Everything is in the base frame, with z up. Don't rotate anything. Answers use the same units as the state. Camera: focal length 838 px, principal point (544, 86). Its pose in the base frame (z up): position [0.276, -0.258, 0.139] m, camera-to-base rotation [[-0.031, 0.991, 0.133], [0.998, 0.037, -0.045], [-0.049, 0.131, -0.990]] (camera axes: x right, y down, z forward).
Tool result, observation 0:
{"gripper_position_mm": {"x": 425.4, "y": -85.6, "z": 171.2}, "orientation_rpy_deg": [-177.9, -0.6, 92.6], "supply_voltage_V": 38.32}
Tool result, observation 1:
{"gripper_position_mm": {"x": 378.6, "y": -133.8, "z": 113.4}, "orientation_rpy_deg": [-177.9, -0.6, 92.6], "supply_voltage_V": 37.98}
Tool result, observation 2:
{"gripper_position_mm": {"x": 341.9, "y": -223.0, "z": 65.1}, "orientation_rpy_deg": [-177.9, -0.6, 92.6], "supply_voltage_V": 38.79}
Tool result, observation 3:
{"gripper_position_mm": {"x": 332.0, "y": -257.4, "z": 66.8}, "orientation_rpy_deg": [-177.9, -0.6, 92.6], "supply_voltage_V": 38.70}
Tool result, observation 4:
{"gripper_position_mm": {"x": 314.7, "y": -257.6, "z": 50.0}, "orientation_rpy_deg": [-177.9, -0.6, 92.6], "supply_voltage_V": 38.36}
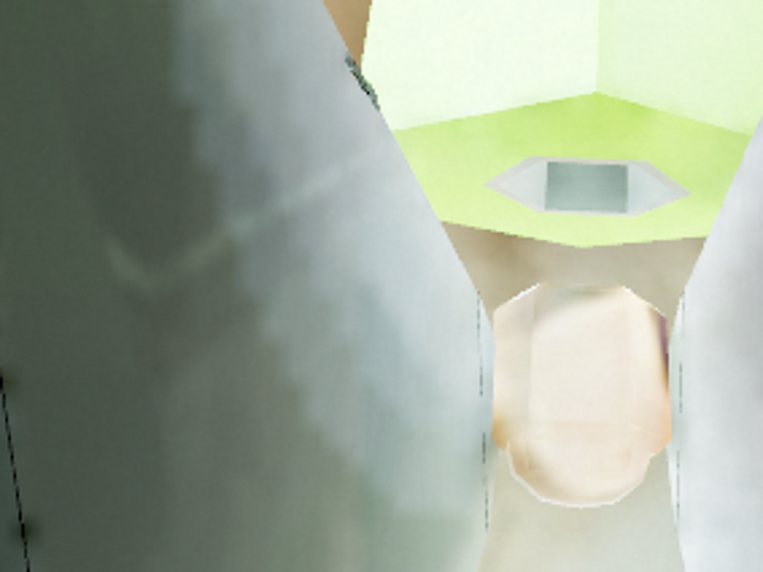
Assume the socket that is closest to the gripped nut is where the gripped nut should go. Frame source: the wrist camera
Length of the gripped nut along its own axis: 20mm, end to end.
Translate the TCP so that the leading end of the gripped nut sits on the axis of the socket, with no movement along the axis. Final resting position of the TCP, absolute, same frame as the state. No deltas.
{"x": 314.8, "y": -257.3, "z": 49.8}
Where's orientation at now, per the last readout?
[-177.9, -0.6, 92.6]
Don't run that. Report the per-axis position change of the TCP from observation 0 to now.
{"x": -110.7, "y": -172.0, "z": -121.2}
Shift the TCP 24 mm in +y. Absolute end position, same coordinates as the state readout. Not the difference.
{"x": 314.7, "y": -233.6, "z": 50.0}
